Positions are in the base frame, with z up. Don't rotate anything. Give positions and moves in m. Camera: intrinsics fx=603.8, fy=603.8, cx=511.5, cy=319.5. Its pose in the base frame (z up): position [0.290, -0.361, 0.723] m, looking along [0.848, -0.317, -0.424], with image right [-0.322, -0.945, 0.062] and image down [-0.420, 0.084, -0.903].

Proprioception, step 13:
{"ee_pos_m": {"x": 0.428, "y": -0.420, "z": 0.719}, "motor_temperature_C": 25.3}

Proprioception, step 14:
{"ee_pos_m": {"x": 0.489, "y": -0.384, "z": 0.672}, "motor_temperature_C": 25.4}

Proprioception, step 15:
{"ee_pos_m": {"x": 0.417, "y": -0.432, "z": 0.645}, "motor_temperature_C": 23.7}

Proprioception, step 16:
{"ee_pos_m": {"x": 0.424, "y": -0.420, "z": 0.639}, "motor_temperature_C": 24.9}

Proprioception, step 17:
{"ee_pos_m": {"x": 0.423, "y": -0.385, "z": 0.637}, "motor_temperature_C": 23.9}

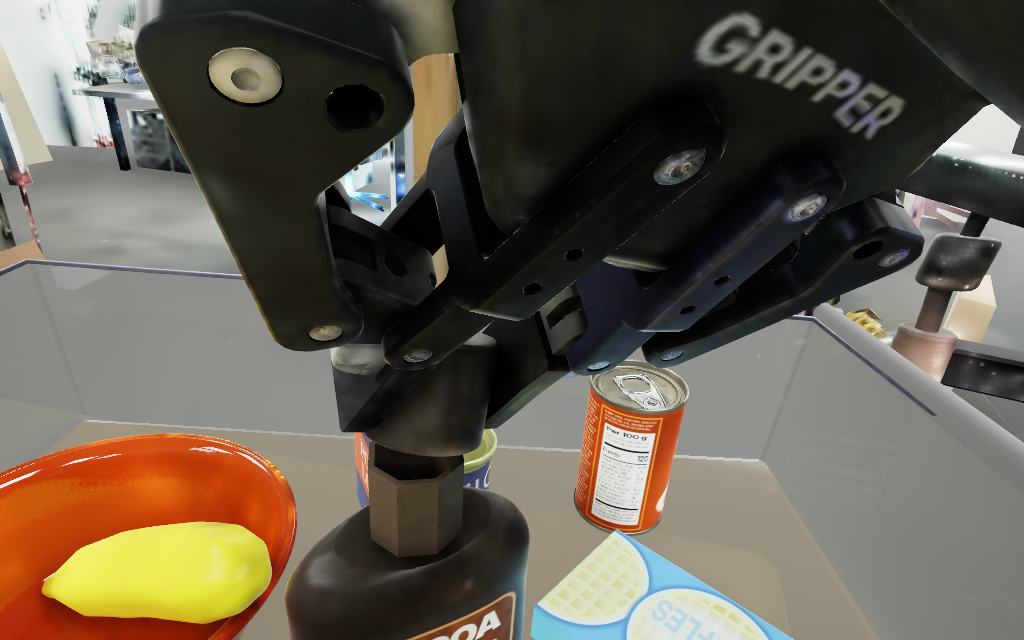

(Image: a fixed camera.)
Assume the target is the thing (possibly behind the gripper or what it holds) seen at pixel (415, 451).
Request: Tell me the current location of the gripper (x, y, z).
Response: {"x": 0.423, "y": -0.385, "z": 0.637}
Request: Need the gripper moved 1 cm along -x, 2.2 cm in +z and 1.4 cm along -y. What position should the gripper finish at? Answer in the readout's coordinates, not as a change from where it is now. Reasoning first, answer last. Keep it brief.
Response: Now at {"x": 0.423, "y": -0.385, "z": 0.637}
Move by {"x": -0.010, "y": -0.014, "z": 0.022}
x: 0.423 - 0.010 = 0.413
y: -0.385 - 0.014 = -0.399
z: 0.637 + 0.022 = 0.659
Final answer: {"x": 0.413, "y": -0.399, "z": 0.659}
